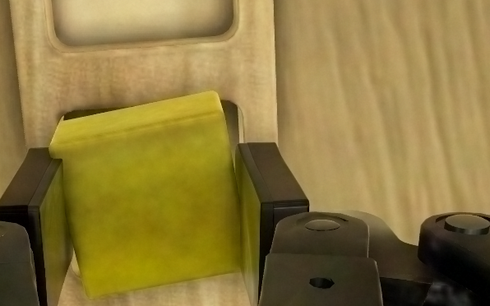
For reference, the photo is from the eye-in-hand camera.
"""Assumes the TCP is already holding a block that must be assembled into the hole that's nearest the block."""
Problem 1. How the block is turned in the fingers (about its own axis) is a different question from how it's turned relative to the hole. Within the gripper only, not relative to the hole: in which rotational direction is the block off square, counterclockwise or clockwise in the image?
Counterclockwise

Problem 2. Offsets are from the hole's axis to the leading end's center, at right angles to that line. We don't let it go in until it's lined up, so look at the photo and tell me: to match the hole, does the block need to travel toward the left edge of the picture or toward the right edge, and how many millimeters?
Toward the right edge, 0.6 mm

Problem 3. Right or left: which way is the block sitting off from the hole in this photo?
left

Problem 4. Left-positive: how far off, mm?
0.6 mm

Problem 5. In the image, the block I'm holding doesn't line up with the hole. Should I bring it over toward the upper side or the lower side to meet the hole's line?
lower

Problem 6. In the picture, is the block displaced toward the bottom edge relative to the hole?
No

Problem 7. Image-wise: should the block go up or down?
Down

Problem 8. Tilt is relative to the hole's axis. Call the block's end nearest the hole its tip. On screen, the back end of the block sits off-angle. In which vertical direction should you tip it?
Up

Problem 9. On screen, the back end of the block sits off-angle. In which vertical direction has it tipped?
Down

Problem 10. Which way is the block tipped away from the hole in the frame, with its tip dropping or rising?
rising

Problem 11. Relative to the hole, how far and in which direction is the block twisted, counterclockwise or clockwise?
It's twisted 8° counterclockwise.

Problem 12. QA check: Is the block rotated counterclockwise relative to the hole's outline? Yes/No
Yes

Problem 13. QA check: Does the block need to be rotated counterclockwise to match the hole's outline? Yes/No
No
